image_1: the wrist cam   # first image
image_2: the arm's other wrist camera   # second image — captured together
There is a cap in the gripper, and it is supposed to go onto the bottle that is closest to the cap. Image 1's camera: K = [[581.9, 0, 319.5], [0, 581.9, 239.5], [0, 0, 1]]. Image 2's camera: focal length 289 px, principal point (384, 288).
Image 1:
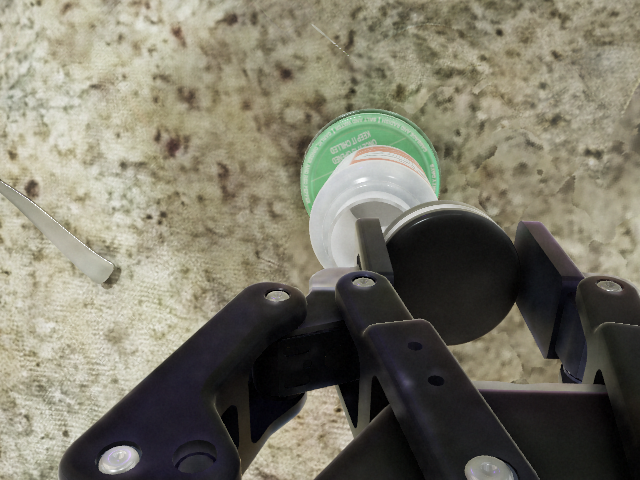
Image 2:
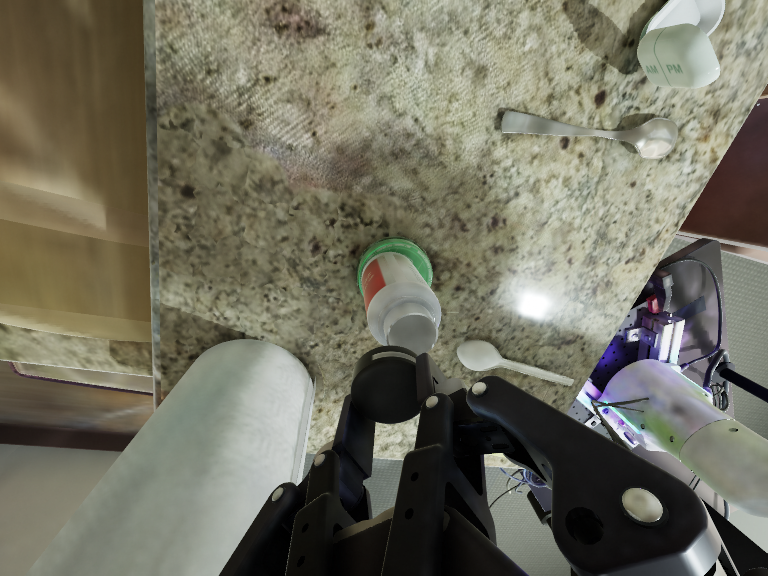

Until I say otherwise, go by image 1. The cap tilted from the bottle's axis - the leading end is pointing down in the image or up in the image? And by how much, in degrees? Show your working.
Leading end at (440, 265)
10 mm back along its center line: (446, 276)
If it were straight, that would be at (443, 274)
The difference has a component of 1.9 px down in the image
At about 3.41 px/mm, that's 1.9 / 3.41 = 0.6 mm
Its rear end leans asin(0.6 / 10) = 3° that way, so its leading end points up in the image
Answer: Up, 3°
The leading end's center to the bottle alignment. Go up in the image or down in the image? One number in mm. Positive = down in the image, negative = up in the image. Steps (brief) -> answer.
Leading end at (440, 265), bottle at (374, 244)
Gap along the axis ≈ 20.7 mm
Pushed straight on, it lands at (434, 247)
Its miss has a component of 1.7 px down in the image
Scale that way ≈ 2.91 px/mm
Offset = 1.7 / 2.91 = 0.6 mm
Answer: -0.6
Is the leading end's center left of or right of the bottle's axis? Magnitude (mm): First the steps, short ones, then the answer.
Leading end at (440, 265), bottle at (374, 244)
Gap along the axis ≈ 20.7 mm
Pushed straight on, it lands at (434, 247)
Its miss has a component of 60.2 px right
Scale that way ≈ 3.03 px/mm
Offset = 60.2 / 3.03 = 19.9 mm
Answer: Right, 19.9 mm
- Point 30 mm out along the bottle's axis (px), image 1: (372, 270)
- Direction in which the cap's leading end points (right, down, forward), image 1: [0.03, -0.29, 0.96]
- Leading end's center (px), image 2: (389, 376)
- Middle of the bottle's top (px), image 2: (412, 336)
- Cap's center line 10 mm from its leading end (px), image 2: (390, 389)
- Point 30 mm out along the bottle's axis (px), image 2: (425, 368)
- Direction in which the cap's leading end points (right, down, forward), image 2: [-0.02, -0.38, 0.93]
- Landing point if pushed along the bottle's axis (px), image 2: (384, 353)
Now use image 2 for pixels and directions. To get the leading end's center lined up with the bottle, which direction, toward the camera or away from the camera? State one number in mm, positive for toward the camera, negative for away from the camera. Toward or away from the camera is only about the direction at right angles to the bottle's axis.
+6.2
